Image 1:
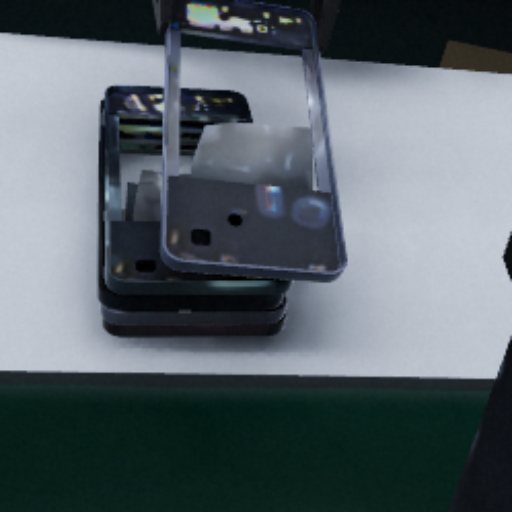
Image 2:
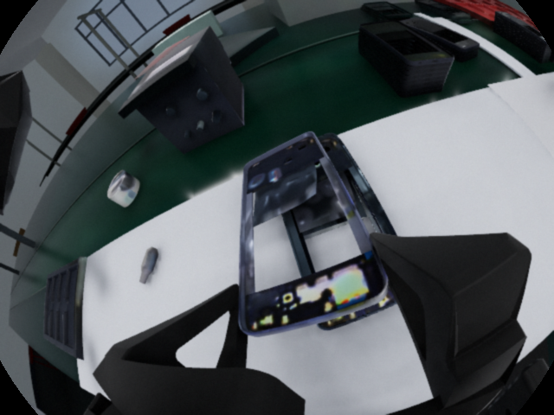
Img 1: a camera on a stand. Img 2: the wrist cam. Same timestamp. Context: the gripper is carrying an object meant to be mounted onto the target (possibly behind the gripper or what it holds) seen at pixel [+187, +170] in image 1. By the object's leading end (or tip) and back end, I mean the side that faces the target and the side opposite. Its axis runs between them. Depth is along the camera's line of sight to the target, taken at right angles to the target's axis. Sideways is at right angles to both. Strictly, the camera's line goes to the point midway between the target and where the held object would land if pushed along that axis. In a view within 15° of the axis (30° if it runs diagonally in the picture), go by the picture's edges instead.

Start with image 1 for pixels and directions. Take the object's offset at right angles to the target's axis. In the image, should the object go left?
Yes

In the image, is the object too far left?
No

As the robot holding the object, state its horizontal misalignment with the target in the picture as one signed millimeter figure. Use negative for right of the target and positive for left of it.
-24.3 mm

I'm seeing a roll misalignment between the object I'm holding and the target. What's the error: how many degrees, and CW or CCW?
2° CW

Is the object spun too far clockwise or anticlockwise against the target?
clockwise

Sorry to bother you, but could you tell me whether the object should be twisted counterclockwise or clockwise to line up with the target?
Counterclockwise

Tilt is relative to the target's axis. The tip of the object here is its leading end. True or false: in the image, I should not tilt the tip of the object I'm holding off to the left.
True

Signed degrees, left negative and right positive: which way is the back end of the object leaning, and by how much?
+6°

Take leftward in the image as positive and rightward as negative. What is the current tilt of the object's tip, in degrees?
6°

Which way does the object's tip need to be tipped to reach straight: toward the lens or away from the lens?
Toward the lens, by 17°.

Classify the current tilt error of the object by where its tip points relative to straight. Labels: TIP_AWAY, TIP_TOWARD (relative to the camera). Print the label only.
TIP_AWAY

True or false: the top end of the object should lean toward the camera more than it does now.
False
